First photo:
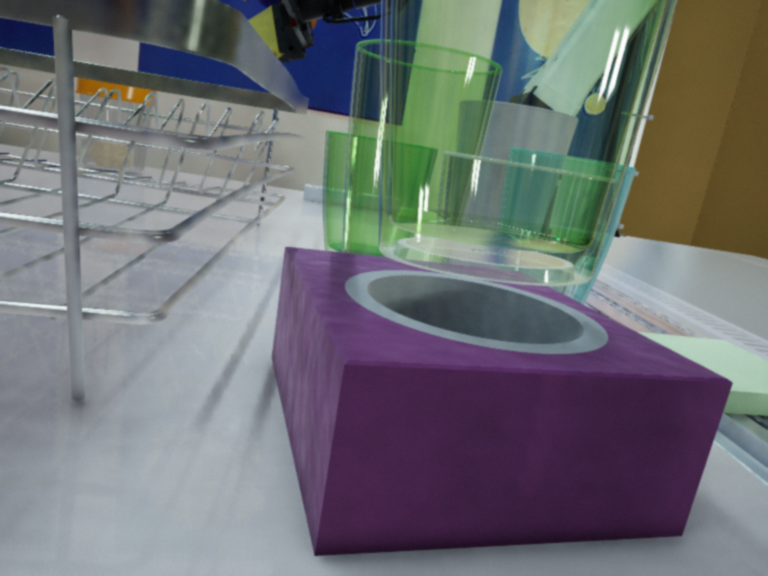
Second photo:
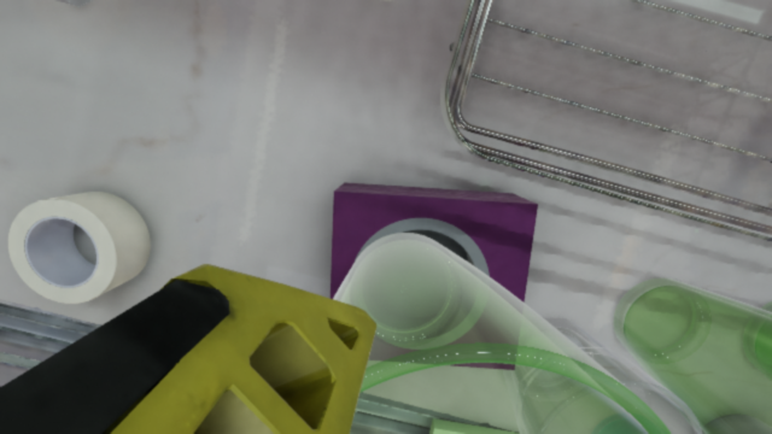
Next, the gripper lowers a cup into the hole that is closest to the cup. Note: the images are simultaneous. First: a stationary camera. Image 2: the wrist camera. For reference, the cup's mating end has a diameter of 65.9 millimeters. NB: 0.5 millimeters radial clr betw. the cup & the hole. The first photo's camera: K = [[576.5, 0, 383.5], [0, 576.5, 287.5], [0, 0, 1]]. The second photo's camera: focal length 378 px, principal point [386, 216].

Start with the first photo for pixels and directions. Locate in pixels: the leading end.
[481, 263]
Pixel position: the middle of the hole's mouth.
[473, 304]
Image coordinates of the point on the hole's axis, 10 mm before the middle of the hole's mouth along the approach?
[479, 273]
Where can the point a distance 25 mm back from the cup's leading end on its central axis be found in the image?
[495, 175]
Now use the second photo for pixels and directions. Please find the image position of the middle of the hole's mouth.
[419, 286]
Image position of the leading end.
[404, 286]
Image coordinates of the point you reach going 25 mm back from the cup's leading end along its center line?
[408, 305]
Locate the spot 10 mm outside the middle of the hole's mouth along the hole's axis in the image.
[420, 292]
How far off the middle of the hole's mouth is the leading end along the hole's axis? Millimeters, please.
14.8 mm
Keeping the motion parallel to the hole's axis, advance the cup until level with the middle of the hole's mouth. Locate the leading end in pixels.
[403, 277]
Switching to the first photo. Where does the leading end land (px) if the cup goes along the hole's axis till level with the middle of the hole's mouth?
[471, 312]
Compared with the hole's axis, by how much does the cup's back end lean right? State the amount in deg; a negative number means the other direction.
-3
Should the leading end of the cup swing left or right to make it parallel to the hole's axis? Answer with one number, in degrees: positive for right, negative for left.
-3
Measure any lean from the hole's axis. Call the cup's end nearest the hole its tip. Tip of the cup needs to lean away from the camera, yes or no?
Yes
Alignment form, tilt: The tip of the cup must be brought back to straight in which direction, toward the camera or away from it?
The tip must be brought back 2° away from the camera.
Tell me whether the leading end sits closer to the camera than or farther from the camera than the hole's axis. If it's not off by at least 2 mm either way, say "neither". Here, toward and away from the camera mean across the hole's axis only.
Closer
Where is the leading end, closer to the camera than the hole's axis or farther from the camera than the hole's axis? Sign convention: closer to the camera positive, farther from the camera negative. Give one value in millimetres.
10.6
